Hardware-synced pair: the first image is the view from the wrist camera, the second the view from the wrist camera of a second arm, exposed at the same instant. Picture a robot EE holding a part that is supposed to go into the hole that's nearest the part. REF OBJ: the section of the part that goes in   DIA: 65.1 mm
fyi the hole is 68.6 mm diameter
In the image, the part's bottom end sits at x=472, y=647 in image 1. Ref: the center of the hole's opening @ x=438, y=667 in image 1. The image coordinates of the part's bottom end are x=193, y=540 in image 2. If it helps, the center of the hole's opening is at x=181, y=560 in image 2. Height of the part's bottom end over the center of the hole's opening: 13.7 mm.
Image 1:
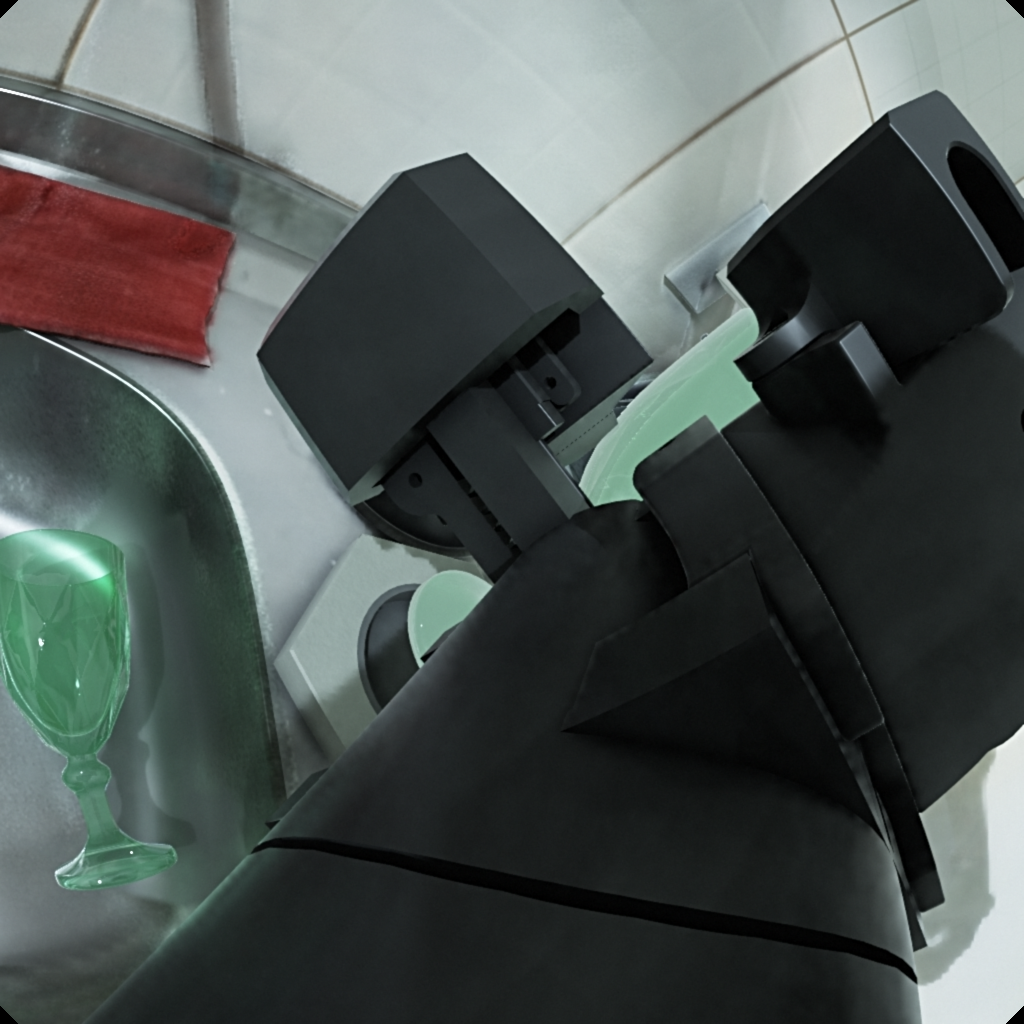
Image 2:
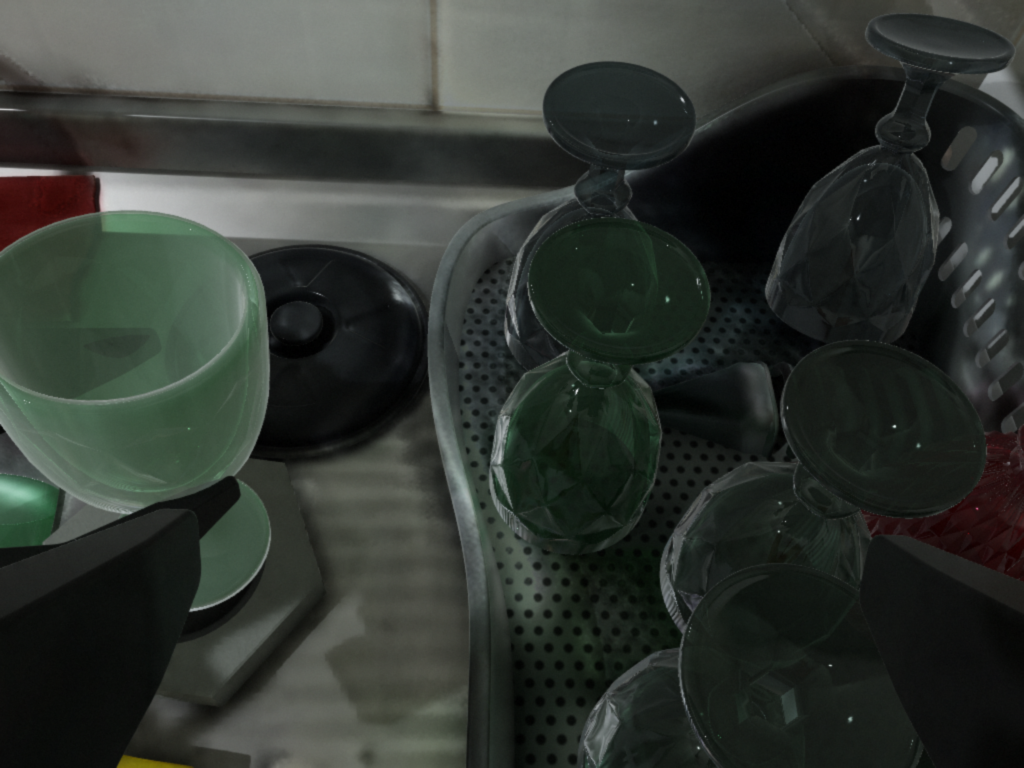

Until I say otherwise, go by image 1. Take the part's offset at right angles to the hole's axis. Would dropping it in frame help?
Yes

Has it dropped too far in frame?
No

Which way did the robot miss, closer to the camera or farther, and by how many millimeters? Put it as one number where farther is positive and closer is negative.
+9.0 mm

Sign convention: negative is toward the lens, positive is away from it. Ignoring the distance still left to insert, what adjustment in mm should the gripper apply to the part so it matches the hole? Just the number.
-9.0

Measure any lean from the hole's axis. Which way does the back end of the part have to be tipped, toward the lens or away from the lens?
Toward the lens

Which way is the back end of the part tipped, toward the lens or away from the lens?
Away from the lens

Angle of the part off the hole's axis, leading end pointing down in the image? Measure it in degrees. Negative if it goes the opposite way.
3

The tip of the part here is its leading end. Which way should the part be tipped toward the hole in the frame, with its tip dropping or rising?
rising
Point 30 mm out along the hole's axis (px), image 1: x=487, y=644
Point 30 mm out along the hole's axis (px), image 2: x=161, y=533
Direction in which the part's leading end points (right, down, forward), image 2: [-0.15, 0.61, 0.78]
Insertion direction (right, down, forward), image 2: [-0.06, 0.55, 0.83]
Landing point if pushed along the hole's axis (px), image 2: x=201, y=552
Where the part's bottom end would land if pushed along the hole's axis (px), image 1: x=451, y=657
